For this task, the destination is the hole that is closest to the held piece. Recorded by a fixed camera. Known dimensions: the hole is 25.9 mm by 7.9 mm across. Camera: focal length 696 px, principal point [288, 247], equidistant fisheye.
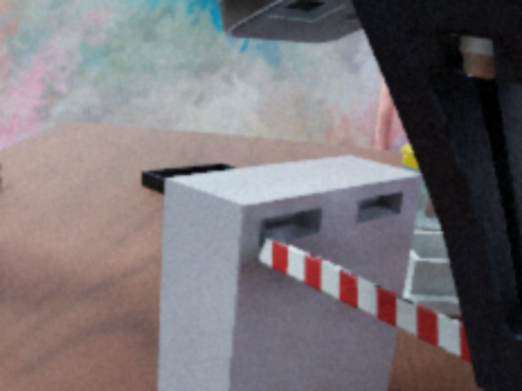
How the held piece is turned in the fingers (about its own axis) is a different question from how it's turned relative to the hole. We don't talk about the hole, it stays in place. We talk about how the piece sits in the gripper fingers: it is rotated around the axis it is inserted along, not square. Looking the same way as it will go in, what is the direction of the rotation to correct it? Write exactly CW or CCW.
CCW
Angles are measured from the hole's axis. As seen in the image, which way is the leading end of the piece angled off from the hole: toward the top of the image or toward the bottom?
top
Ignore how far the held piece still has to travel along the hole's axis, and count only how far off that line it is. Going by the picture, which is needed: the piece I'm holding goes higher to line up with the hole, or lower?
higher
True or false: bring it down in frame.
False
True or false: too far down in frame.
True
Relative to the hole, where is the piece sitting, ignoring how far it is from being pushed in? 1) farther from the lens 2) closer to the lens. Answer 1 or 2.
2
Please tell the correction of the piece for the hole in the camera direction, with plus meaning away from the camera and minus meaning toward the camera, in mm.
+5.9 mm
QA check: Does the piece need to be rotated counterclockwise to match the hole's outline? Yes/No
Yes
